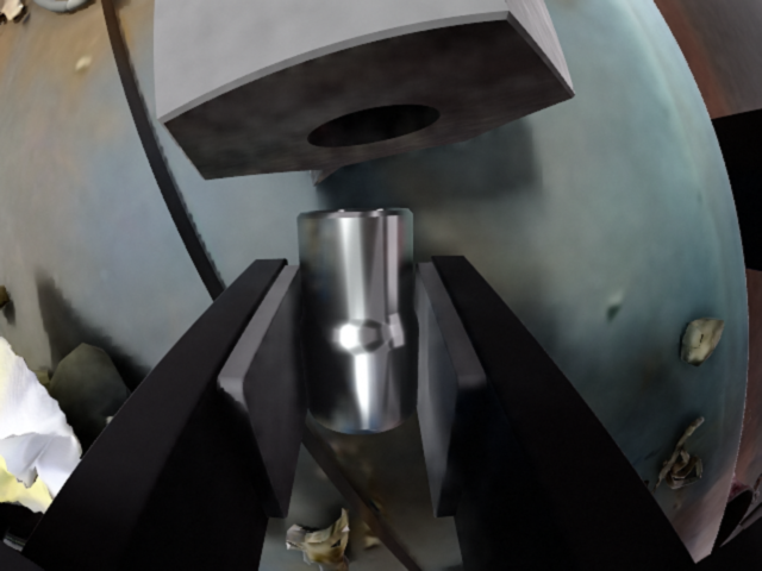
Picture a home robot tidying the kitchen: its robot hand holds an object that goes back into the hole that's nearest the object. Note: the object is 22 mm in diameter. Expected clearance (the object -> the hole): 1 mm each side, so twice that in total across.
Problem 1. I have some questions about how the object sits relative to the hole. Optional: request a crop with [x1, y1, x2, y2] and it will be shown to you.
[110, 0, 540, 430]
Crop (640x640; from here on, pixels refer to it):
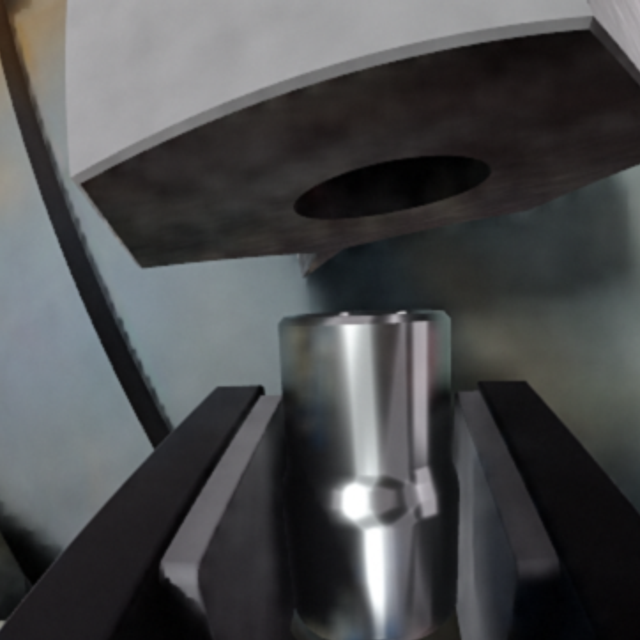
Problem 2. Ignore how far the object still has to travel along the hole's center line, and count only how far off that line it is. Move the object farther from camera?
Yes
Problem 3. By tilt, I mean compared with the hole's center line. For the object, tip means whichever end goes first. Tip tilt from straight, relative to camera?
4° toward the camera.
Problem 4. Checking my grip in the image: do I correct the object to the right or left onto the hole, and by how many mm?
Right, 6.2 mm
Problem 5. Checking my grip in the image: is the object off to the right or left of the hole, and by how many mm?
Left, 6.2 mm
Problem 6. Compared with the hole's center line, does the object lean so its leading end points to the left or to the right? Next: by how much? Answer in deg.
right, 10°
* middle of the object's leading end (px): [363, 312]
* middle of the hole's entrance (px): [392, 190]
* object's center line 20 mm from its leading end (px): [370, 478]
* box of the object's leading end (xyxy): [277, 309, 449, 318]
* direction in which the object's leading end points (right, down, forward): [-0.02, -0.97, -0.24]
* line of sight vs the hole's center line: 75°
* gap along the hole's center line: 14.0 mm
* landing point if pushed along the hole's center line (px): [340, 197]
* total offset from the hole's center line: 6.5 mm
